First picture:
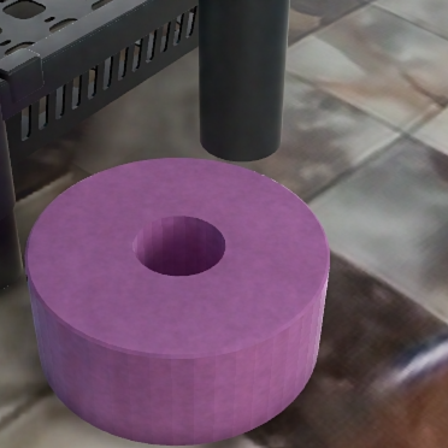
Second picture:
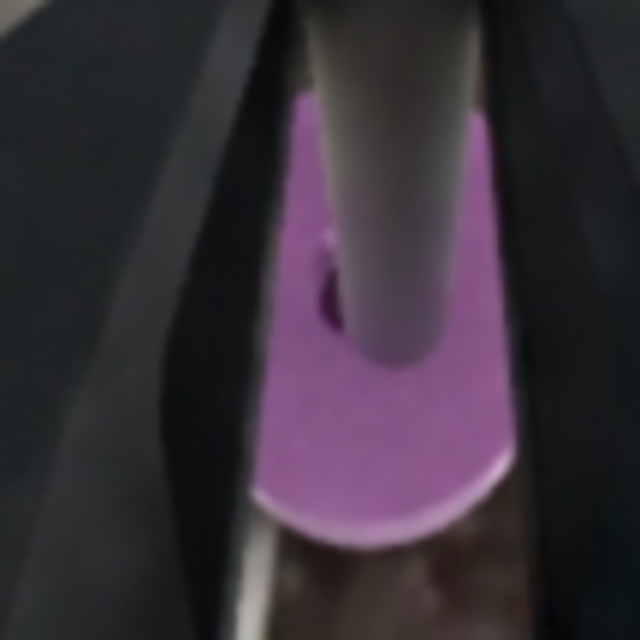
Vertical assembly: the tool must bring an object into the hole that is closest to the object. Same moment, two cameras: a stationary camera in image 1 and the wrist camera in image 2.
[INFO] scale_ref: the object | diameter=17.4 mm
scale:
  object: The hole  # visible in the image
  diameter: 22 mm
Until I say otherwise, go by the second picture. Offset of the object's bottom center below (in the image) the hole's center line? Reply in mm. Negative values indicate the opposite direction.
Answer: 12.7

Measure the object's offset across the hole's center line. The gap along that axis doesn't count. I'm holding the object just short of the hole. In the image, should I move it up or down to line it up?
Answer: up

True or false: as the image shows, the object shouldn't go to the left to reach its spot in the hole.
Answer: False

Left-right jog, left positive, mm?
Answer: 5.4 mm

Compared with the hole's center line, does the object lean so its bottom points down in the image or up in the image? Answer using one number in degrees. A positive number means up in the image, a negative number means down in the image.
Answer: -1.0
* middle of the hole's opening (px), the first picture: (179, 245)
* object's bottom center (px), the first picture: (240, 138)
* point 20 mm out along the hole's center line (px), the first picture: (178, 177)
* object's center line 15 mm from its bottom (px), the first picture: (242, 76)
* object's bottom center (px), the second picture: (396, 303)
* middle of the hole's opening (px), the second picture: (370, 273)
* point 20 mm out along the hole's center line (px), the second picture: (368, 240)
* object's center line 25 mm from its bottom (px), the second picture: (396, 253)
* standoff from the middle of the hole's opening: 33.6 mm
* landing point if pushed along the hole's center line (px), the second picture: (397, 354)
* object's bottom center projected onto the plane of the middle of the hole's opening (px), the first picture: (235, 255)
